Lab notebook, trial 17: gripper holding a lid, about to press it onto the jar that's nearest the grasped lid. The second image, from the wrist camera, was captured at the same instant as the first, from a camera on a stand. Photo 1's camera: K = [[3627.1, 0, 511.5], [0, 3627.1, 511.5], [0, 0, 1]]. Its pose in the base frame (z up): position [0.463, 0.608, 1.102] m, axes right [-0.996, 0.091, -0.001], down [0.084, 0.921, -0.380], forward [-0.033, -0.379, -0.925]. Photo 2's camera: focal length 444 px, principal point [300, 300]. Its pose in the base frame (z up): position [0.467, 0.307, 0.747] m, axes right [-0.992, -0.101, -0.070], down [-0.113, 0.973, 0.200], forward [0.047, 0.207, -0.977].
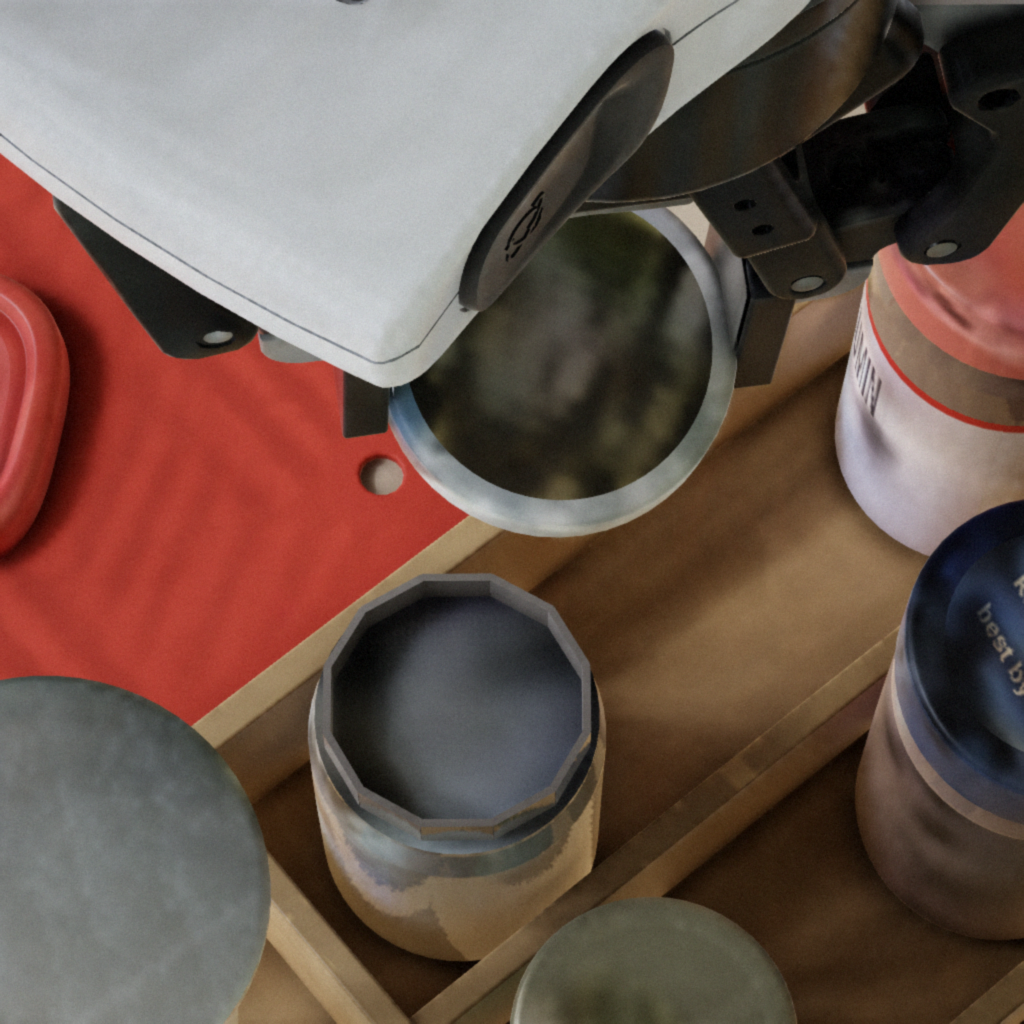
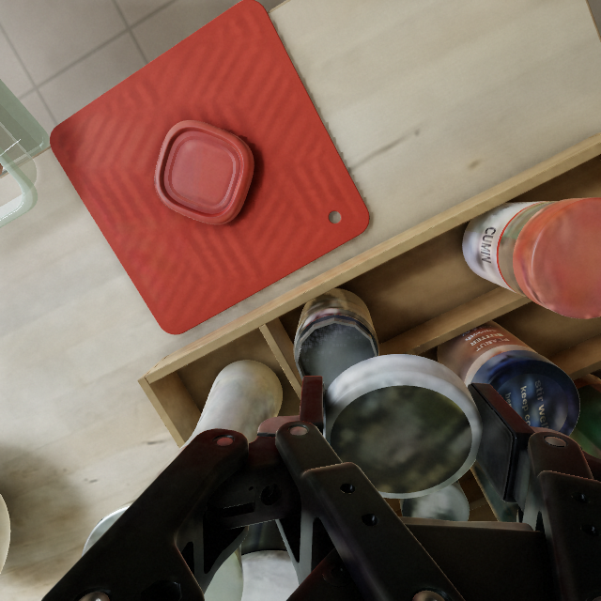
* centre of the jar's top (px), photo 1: [456, 698]
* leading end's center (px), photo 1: [552, 360]
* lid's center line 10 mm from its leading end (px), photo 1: [556, 347]
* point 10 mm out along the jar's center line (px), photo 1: [455, 679]
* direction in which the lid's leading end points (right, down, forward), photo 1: [-0.05, 0.15, 0.99]
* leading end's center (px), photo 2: [394, 418]
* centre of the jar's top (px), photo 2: [336, 360]
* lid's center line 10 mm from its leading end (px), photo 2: [398, 438]
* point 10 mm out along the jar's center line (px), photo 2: [336, 366]
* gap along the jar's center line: 102.8 mm
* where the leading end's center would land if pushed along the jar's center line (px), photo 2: [370, 337]
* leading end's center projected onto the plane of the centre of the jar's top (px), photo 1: [547, 601]
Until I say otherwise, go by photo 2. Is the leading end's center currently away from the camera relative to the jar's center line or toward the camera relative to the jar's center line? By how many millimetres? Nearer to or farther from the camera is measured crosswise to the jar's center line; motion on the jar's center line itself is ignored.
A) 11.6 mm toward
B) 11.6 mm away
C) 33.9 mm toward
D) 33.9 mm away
A
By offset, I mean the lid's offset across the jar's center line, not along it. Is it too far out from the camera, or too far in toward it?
Too far in toward the camera, 11.6 mm.
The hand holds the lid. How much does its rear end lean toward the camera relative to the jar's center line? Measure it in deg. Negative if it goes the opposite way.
-14
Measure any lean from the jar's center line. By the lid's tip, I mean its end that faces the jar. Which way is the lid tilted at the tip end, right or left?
Right
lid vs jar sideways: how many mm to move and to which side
21.7 mm, left
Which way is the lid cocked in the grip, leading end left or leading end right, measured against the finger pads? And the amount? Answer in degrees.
right, 1 degree
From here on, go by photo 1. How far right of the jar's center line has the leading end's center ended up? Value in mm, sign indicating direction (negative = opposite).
16.4
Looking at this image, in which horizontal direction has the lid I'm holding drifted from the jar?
To the right.
